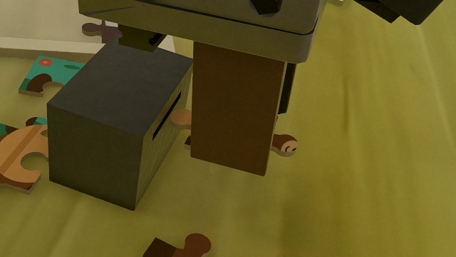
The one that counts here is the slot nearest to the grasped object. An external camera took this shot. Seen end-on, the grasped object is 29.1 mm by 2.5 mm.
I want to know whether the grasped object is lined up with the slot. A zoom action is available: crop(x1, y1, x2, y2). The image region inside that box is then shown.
crop(120, 0, 340, 220)
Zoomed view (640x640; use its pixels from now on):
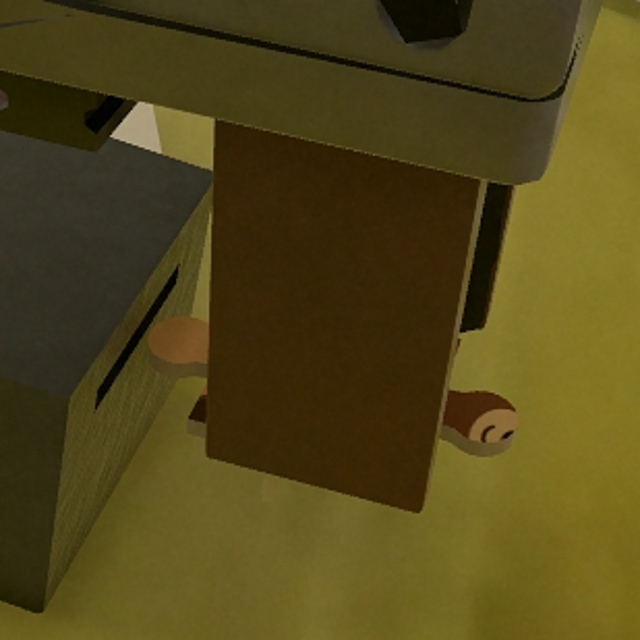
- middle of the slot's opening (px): [139, 333]
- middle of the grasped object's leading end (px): [150, 338]
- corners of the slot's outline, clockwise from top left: [180, 261], [176, 283], [94, 413], [97, 390]
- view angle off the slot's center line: 78°
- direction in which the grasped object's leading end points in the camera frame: [-0.96, -0.24, 0.16]
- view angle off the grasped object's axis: 75°
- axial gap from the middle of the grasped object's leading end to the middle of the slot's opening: 1.5 mm
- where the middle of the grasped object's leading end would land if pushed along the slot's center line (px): [139, 334]
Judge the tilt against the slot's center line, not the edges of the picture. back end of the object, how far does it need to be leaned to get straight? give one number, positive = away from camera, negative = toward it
+4°
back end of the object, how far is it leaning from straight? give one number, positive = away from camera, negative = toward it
-4°
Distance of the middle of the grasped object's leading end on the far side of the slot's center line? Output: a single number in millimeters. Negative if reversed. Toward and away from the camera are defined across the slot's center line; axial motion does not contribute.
0.4
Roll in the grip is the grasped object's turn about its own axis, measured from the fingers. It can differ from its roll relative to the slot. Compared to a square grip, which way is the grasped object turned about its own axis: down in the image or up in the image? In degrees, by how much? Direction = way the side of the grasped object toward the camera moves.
down, 1°
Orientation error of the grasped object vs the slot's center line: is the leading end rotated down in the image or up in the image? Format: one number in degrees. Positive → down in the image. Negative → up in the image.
4
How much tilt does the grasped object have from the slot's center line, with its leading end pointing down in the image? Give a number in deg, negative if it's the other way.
4
